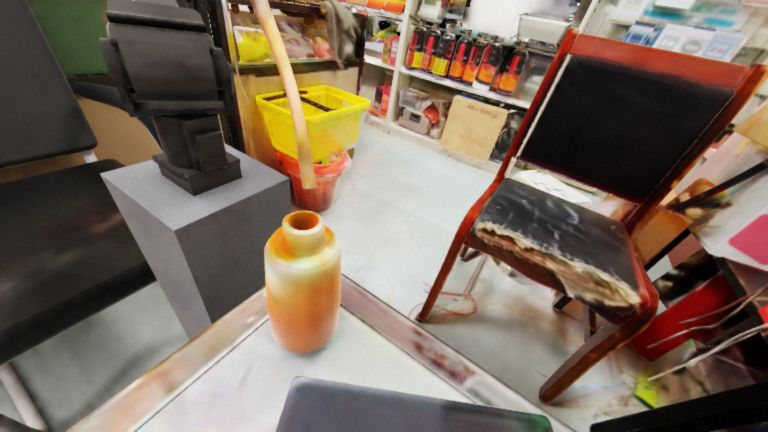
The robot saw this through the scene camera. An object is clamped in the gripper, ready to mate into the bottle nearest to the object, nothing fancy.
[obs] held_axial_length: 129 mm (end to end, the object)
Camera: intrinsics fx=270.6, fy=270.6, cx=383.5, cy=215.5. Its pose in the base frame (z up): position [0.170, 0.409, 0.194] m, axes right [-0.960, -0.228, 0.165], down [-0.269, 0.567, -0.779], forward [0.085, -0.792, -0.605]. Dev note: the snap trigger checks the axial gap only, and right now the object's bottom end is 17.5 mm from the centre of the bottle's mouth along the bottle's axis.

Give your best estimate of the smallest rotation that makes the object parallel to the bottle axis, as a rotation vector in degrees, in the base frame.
[-13, -23, 0]
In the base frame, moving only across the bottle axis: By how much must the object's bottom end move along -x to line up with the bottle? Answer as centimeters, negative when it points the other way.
-0.1
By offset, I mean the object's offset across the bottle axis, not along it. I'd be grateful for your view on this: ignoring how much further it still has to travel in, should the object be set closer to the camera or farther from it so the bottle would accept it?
closer
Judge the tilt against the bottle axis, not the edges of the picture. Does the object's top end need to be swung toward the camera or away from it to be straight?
The top end needs to be swung toward the camera.
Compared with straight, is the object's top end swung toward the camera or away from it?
The top end is swung away from the camera.
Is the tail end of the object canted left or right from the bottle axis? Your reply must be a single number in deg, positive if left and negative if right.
+14
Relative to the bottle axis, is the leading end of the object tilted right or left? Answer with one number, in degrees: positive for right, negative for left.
+14
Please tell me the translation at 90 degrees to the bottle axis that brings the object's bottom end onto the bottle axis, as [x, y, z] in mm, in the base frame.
[1.4, 5.1, 0.0]
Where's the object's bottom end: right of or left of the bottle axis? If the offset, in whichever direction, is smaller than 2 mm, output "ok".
right
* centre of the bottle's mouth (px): (303, 221)
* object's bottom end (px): (310, 188)
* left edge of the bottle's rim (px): (288, 221)
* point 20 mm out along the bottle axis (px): (302, 188)
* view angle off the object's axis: 79 deg
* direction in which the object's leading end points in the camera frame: [0.17, 0.93, 0.34]
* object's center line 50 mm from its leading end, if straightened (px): (310, 79)
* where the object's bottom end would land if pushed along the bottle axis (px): (310, 216)
